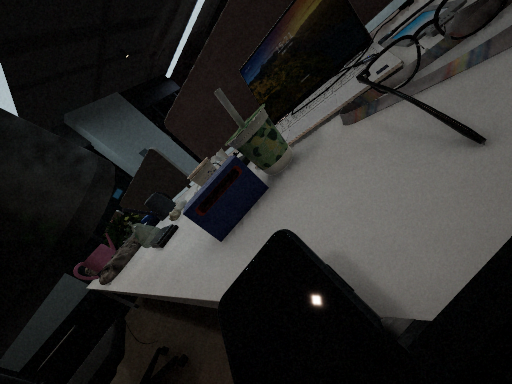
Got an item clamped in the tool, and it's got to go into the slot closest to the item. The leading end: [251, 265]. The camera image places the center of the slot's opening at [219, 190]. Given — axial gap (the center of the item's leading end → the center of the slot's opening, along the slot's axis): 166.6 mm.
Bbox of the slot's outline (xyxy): [198, 169, 239, 212]
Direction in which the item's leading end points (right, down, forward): [-0.39, -0.37, 0.84]
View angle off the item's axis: 48 degrees
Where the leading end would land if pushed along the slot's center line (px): [222, 208]
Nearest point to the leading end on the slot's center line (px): [244, 230]
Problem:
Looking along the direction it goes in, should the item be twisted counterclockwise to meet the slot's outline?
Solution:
No.
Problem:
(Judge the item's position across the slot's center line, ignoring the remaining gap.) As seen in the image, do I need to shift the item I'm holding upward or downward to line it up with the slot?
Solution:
upward
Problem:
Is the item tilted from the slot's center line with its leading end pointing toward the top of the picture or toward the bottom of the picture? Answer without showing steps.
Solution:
Up
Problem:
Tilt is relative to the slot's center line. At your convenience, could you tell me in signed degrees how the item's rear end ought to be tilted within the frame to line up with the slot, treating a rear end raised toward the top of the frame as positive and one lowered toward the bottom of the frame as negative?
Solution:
+12°
